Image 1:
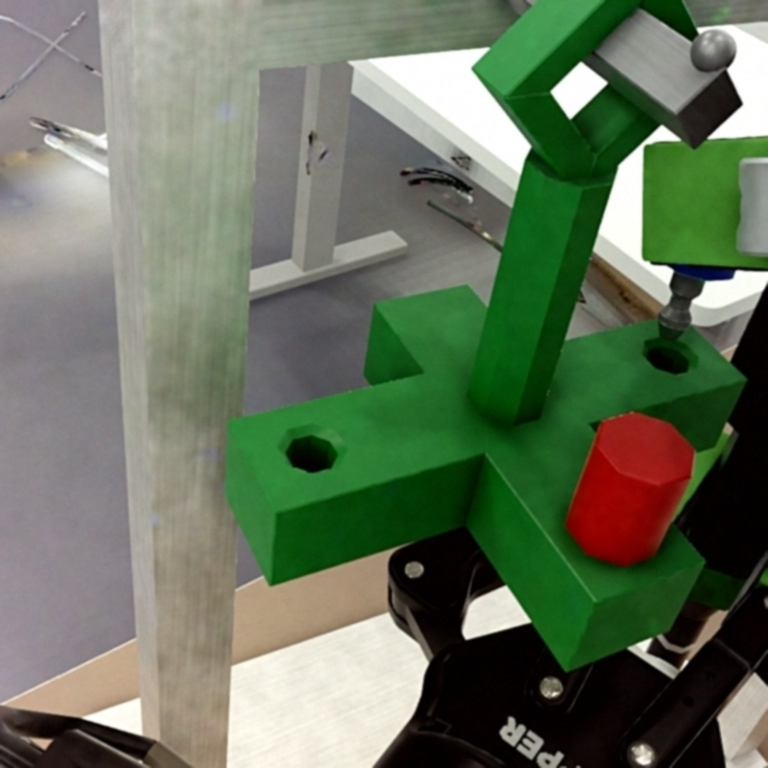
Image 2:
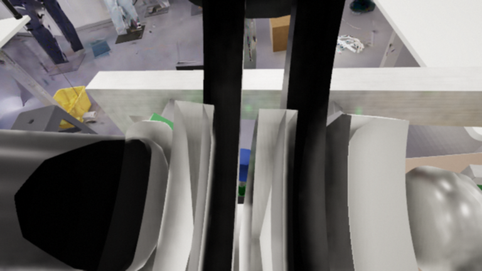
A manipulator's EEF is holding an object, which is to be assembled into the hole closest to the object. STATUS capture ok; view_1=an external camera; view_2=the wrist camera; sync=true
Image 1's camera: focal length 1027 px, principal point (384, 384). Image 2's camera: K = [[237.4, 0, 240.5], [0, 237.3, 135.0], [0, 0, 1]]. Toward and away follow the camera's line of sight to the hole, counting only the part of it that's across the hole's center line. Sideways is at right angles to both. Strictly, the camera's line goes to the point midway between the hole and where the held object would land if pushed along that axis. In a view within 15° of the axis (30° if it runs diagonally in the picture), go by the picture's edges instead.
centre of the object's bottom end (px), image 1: (667, 338)
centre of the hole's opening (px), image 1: (670, 355)
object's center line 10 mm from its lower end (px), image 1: (682, 296)
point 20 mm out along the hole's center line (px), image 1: (700, 280)
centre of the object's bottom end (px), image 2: (241, 185)
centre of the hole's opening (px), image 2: (241, 189)
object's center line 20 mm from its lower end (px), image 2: (242, 171)
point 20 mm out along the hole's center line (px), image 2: (237, 178)
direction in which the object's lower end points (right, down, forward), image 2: [-0.04, 0.72, 0.70]
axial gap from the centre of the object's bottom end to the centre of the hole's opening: 2.6 mm
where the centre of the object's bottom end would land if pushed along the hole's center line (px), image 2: (242, 186)
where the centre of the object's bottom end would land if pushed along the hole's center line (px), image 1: (663, 347)
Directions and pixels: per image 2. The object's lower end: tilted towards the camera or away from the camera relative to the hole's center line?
towards
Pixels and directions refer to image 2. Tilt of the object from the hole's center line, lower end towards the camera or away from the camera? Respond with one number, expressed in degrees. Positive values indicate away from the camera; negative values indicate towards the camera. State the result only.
-5
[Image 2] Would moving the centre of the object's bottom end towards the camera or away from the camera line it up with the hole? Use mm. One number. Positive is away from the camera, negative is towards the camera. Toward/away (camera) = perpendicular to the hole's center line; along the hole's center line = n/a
-2.2
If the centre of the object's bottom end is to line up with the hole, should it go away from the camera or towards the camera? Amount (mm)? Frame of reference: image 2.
2.2 mm towards
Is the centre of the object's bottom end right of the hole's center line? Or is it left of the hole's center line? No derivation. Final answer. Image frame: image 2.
right
